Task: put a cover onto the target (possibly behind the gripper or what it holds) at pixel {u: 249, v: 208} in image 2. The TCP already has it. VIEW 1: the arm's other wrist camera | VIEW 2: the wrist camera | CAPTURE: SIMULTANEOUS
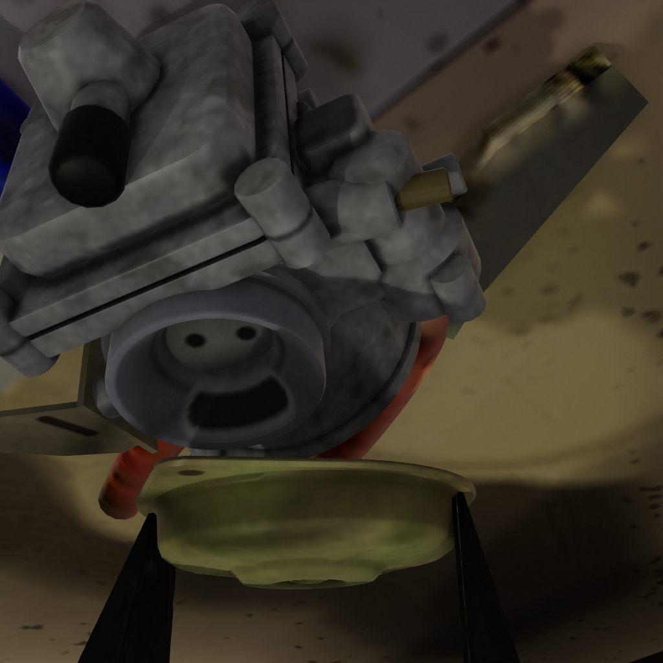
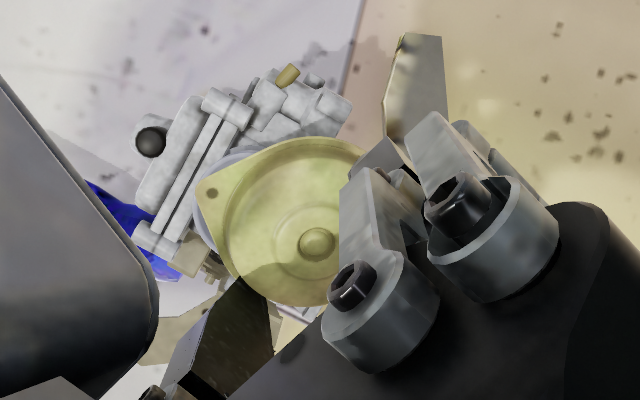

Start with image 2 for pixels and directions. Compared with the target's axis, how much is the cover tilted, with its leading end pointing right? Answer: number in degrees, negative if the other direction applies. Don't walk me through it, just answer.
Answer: -9
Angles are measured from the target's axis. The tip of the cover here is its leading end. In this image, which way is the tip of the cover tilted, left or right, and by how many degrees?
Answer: Left, 9 degrees
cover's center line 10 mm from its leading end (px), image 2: (315, 241)
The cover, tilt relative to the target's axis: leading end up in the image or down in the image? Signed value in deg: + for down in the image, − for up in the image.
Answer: -17
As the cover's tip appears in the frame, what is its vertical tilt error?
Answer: Tip tilted up
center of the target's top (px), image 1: (217, 388)
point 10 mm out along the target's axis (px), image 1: (216, 441)
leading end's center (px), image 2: (309, 224)
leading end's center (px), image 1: (307, 501)
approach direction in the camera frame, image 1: [-0.09, -0.73, 0.68]
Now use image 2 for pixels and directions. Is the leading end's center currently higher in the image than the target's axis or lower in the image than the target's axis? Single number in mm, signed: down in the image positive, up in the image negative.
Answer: 2.7
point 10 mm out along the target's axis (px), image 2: (246, 213)
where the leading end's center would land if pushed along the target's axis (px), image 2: (308, 216)
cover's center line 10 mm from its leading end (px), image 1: (308, 567)
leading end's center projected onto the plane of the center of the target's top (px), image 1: (302, 430)
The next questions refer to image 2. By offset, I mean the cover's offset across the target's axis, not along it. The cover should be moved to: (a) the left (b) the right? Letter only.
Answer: a
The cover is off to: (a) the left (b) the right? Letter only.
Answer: b
